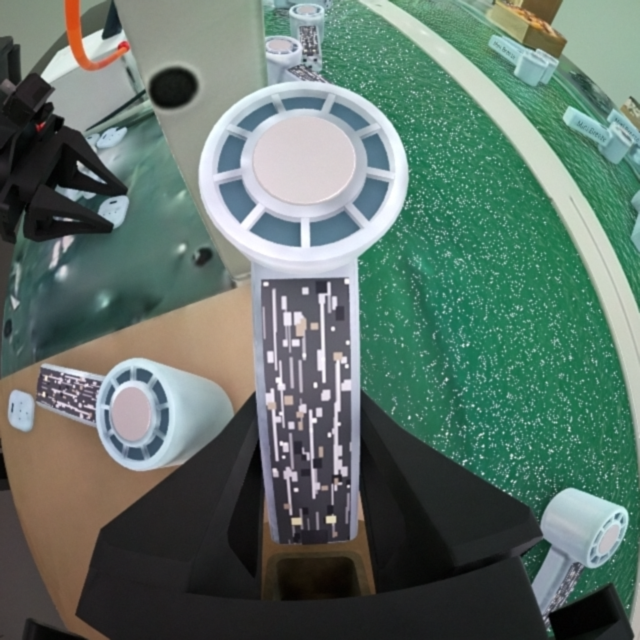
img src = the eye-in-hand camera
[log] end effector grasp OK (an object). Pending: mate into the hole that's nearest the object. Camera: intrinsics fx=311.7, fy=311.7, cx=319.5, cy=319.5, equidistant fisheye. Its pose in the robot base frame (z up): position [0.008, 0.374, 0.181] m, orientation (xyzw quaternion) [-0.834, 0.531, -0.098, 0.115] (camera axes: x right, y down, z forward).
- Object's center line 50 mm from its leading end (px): (307, 401)
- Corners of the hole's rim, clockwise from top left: (276, 557), (353, 555), (365, 612), (271, 616)

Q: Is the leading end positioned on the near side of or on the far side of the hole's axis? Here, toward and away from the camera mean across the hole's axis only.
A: Far side

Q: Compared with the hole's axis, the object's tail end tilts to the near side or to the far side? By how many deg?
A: Far side, 1 degree

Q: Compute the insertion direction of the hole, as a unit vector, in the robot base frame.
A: [-0.84, -0.41, -0.35]
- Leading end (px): (313, 519)
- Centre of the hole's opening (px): (316, 585)
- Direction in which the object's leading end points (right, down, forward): [0.03, 1.00, 0.04]

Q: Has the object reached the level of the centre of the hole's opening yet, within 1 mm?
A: No

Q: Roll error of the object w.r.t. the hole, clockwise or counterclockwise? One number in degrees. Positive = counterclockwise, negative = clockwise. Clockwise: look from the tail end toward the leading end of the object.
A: 1

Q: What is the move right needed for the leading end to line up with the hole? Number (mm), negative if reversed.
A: 0.7

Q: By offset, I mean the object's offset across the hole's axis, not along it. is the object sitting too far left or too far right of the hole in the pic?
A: too far left
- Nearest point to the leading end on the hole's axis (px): (315, 539)
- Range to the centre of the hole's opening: 14.1 cm

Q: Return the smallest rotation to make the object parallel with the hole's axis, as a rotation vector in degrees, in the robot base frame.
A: [1, -1, -1]
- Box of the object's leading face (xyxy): [270, 495, 359, 545]

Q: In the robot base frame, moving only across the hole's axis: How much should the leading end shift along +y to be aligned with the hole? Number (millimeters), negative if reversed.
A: -2.3

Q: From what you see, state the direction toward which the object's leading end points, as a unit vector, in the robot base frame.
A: [-0.84, -0.43, -0.33]
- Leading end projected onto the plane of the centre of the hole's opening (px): (314, 565)

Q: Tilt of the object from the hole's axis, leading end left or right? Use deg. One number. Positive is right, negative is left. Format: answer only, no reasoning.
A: 1

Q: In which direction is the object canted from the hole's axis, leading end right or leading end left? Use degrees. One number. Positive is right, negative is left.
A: 1
